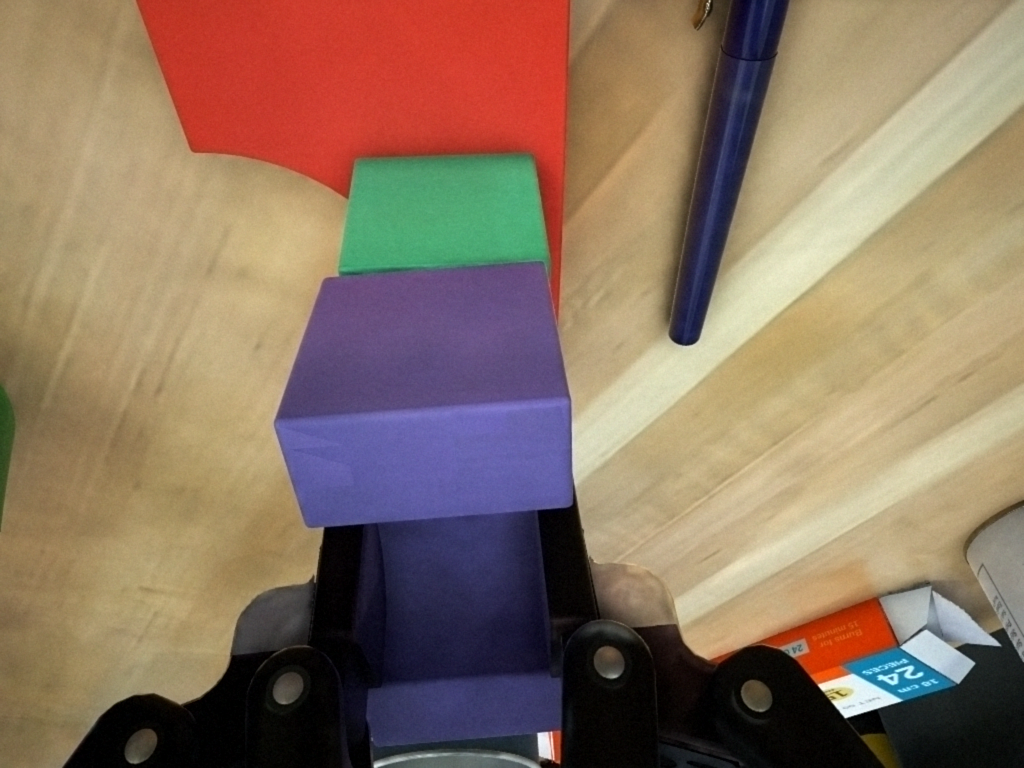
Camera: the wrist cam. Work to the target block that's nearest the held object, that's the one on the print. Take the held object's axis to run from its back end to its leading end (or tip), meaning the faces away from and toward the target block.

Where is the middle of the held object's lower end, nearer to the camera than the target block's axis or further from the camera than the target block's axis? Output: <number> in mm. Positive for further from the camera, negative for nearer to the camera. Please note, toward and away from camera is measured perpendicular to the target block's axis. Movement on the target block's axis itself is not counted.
-1.6
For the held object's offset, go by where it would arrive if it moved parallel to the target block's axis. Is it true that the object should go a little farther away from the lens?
Yes
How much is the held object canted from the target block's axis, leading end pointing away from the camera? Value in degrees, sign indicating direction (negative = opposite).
+11.8
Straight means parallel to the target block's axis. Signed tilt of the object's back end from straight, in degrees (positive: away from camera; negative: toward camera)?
-11.8°
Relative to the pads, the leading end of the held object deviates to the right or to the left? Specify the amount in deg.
Left, 0.3 degrees
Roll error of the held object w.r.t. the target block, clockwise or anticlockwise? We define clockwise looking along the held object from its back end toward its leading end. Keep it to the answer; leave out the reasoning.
Anticlockwise
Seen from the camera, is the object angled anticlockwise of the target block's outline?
Yes
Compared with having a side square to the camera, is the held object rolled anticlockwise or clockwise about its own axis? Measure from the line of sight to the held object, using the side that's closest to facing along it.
Anticlockwise
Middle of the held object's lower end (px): [457, 442]
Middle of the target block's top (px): [459, 410]
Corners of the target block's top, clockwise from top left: [333, 269], [553, 258], [546, 507], [393, 516]
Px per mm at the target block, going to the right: 4.9
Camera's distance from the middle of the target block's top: 15.2 cm
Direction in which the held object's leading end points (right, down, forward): [-0.06, -0.57, 0.82]
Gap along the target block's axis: 9.7 mm
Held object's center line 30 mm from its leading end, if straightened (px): [457, 582]
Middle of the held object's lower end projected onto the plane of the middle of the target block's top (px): [457, 405]
